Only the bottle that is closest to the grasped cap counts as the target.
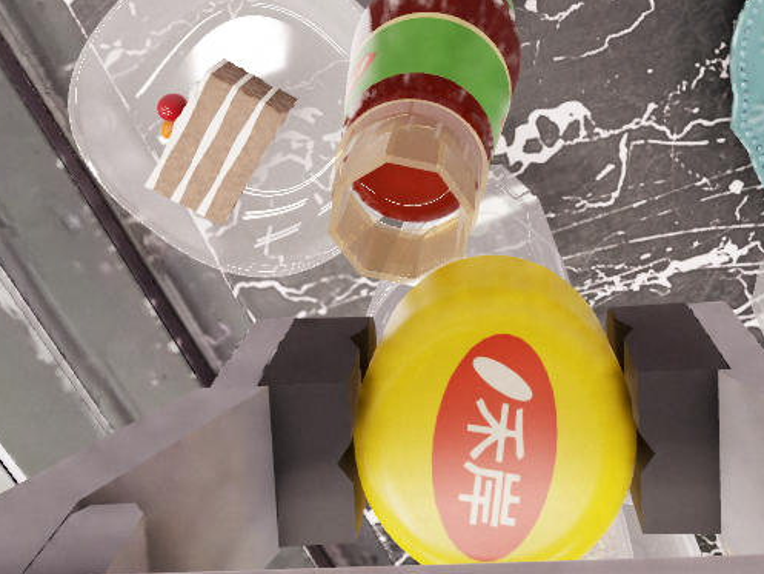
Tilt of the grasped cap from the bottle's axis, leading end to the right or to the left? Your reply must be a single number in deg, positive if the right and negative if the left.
3
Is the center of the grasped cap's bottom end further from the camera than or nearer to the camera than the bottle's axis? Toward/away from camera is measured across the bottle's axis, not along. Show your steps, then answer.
Leading end at (493, 374), bottle at (400, 222)
Gap along the axis ≈ 28.1 mm
Pushed straight on, it lands at (490, 249)
Its miss has a component of 19.3 px further from the camera
Scale that way ≈ 5.13 px/mm
Offset = 19.3 / 5.13 = 3.8 mm
So: further
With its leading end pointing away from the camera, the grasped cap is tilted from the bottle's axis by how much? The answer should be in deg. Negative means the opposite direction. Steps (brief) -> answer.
If it were straight, the grasped cap would be seen about 43° from end-on
It's seen about 23° from end-on
Its rear end leans 43 - 23 = 20° nearer to the camera, so its leading end points further from the camera
So: 20
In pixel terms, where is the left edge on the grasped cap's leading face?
(376, 362)
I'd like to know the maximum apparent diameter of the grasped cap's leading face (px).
246 px
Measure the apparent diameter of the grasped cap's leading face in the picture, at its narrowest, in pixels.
235 px
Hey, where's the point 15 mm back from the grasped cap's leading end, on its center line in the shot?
(494, 436)
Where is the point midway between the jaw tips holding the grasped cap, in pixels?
(492, 357)
